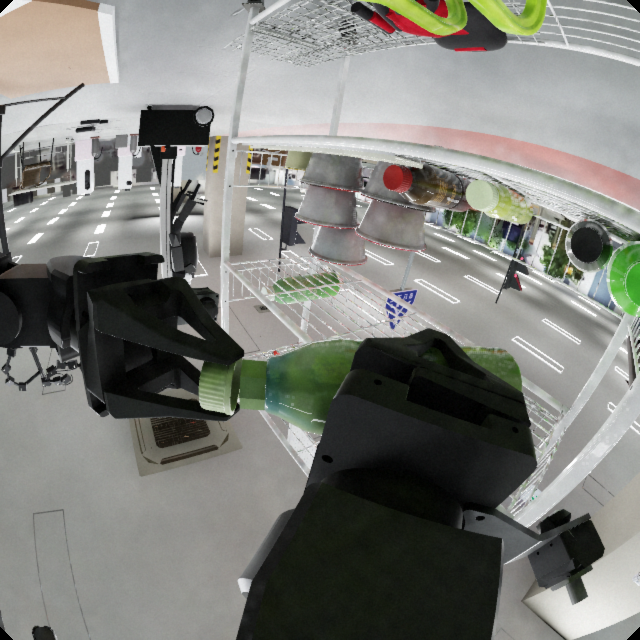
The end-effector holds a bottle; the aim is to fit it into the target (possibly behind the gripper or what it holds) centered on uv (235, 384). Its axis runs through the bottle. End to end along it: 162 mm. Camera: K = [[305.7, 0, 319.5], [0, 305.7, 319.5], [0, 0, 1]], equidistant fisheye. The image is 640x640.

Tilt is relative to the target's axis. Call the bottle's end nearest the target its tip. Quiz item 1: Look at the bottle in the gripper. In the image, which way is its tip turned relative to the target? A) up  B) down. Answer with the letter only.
B
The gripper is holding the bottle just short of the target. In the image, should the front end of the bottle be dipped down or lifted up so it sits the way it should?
up
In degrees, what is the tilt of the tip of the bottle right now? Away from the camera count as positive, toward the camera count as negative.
-4°
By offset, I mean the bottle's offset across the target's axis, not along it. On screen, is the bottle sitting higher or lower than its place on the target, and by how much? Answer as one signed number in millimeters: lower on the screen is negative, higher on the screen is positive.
+1.6 mm
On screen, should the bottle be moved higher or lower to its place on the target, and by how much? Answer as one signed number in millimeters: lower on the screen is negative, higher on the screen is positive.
-1.6 mm
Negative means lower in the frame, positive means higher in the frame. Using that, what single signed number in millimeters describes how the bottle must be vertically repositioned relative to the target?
-1.6 mm
